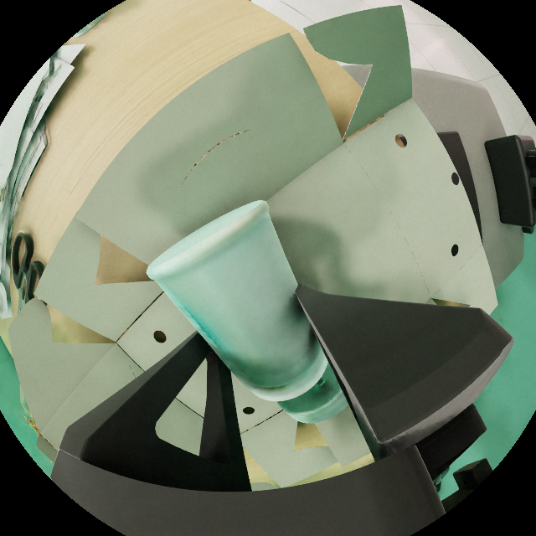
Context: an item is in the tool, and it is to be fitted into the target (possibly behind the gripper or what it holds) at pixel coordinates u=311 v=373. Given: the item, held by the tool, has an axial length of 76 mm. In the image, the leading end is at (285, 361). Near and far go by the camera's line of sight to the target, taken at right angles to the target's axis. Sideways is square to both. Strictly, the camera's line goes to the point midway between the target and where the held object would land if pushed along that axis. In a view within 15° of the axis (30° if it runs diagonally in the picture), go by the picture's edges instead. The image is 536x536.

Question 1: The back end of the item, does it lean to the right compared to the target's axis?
yes
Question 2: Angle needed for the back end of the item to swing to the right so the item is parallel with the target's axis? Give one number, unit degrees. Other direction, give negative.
-8
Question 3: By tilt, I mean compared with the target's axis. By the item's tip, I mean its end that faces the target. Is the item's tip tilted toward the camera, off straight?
No.
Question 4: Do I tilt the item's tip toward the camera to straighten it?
Yes.
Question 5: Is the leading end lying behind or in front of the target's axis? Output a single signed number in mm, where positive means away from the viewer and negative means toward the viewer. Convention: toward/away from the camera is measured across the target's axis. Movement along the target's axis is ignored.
3.7
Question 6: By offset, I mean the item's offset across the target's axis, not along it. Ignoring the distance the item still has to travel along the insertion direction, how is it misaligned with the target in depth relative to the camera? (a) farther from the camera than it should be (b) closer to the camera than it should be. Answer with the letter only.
a
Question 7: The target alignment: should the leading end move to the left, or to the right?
right
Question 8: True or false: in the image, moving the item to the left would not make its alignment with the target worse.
False
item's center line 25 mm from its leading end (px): (264, 331)
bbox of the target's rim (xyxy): [276, 339, 351, 411]
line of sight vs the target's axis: 50 degrees
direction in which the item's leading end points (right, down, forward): [0.43, 0.82, 0.38]
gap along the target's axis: 15.5 mm
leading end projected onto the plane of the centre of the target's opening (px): (301, 377)
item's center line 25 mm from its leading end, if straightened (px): (253, 331)
